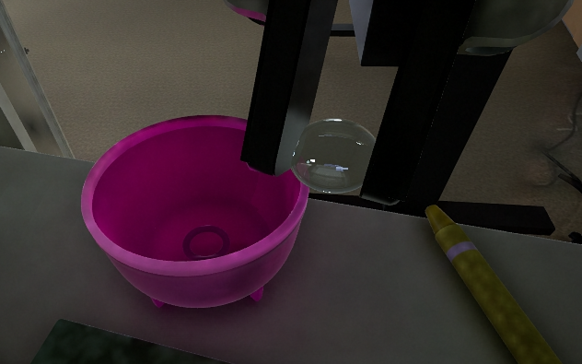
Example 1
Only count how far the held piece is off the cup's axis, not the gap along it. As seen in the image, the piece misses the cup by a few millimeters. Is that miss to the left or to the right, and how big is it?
To the right, 33 mm
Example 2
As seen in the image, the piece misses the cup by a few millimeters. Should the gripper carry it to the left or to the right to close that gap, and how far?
To the left, 33 mm
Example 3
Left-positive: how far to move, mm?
33 mm
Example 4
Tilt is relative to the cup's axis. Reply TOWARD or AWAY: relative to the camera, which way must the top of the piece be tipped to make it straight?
AWAY
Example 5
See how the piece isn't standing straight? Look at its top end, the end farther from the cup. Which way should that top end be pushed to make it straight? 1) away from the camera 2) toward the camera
1
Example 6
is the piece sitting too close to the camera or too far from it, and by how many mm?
too close to the camera, 7 mm
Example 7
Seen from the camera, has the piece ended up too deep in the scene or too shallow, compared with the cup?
Too shallow
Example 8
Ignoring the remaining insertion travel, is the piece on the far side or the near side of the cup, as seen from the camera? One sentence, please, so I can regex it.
It is on the near side.
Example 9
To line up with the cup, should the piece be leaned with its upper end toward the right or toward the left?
Its upper end should be leaned toward the right.
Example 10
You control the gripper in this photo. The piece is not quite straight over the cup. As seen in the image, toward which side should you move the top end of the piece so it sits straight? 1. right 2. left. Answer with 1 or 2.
1
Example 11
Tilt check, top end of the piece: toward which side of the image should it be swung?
Right
